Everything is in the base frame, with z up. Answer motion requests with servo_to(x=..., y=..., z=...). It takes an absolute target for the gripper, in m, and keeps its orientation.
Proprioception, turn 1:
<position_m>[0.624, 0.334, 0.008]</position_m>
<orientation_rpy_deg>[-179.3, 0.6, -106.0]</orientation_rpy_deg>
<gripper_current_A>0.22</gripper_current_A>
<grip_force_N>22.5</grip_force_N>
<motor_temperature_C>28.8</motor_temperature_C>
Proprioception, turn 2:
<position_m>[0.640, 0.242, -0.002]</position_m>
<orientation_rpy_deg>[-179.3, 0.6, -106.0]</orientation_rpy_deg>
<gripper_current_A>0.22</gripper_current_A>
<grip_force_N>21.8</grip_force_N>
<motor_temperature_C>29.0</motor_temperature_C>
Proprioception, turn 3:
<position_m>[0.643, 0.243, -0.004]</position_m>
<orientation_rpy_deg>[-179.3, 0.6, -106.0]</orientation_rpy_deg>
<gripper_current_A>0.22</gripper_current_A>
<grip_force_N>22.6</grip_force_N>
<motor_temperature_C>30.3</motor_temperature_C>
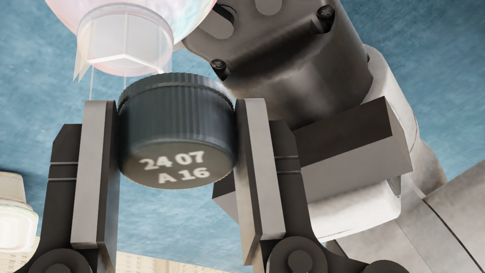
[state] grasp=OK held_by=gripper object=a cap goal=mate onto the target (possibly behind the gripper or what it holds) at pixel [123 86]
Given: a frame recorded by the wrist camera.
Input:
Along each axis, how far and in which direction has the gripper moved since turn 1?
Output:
[0.019, -0.091, -0.012]

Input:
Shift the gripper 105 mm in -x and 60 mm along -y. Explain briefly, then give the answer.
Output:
Now at [0.643, 0.243, -0.004]
Move by [-0.105, -0.060, 0.000]
x: 0.643 - 0.105 = 0.538
y: 0.243 - 0.060 = 0.183
z: -0.004 + 0.000 = -0.004
Final answer: servo_to(x=0.538, y=0.183, z=-0.004)

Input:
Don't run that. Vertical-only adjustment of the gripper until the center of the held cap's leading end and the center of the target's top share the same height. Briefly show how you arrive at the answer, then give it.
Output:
Now at [0.643, 0.243, -0.004]
Move by [0.000, 0.000, -0.005]
x: 0.643 + 0.000 = 0.643
y: 0.243 + 0.000 = 0.243
z: -0.004 - 0.005 = -0.009
Final answer: servo_to(x=0.643, y=0.243, z=-0.009)
